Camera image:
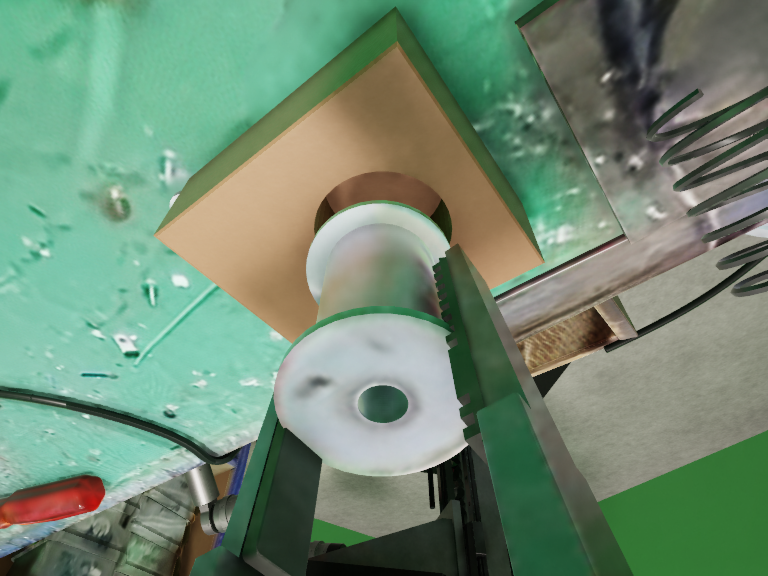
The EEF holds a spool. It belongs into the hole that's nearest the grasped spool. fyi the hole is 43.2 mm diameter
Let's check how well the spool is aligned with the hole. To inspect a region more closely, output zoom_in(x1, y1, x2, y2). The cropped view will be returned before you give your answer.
zoom_in(180, 80, 630, 530)
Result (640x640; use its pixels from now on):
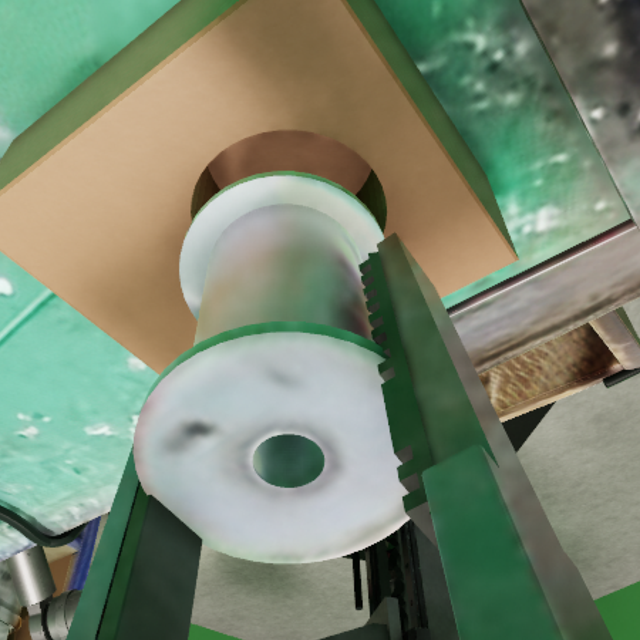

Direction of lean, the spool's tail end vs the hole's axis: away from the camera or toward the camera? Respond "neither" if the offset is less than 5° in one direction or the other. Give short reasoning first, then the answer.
If it were straight, the spool would be seen about 39° from end-on
It's seen about 27° from end-on
Its tail end leans 39 - 27 = 12° toward the camera, so its leading end points away from the camera
Answer: Toward

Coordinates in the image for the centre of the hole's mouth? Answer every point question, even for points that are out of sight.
[288, 218]

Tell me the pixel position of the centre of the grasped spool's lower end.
[284, 269]

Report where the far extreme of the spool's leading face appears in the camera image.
[283, 355]

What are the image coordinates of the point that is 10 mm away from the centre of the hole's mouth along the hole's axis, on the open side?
[288, 246]

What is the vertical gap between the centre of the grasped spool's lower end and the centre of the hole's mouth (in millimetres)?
17.6 mm

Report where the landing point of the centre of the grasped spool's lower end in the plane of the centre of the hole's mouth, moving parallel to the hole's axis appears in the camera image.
[285, 219]

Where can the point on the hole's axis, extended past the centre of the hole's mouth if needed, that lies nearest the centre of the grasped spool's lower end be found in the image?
[287, 268]
